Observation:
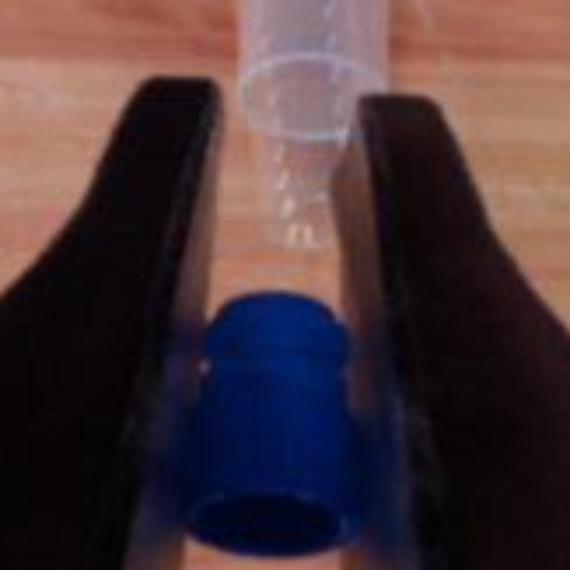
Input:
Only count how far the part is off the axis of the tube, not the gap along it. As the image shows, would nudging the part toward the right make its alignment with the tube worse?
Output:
No
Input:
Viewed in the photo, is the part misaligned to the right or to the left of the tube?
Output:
Left
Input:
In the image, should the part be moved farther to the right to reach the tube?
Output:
Yes
